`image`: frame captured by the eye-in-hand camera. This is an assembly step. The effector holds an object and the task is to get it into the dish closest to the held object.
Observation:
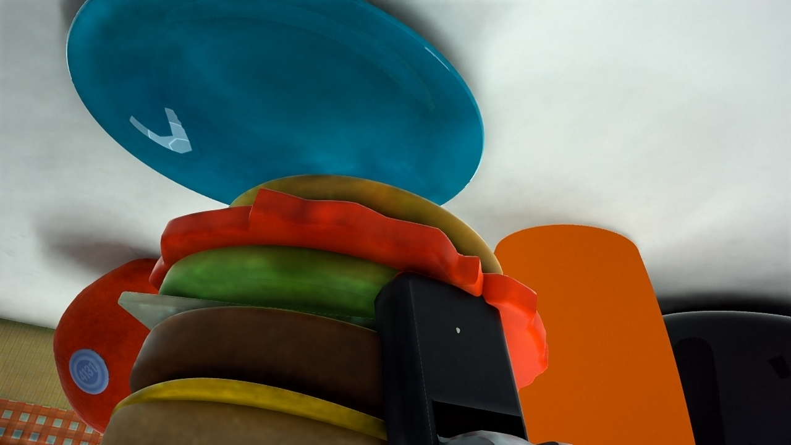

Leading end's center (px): [364, 260]
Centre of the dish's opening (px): [282, 134]
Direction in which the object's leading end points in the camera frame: [0.19, -0.79, 0.58]
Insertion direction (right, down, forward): [0.13, -0.89, 0.44]
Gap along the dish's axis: 30.8 mm
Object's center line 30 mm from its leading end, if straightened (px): [341, 400]
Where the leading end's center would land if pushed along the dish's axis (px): [383, 143]

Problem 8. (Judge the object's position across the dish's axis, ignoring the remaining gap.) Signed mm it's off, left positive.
-24.2 mm

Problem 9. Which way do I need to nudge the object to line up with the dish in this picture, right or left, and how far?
Left, 24.2 mm

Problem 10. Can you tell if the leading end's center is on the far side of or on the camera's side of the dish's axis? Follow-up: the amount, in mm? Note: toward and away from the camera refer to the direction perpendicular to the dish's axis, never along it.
Camera's side, 6.3 mm

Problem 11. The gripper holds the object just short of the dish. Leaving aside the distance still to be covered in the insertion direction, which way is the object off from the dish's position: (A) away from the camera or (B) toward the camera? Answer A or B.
B

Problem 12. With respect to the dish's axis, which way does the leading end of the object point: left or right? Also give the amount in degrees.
Right, 6 degrees

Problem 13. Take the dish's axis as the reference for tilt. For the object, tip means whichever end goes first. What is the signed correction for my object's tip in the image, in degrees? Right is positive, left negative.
-6°

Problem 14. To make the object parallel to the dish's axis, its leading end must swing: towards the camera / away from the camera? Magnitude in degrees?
Towards, 9 degrees

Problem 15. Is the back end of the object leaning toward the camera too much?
Yes
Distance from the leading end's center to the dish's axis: 25.0 mm
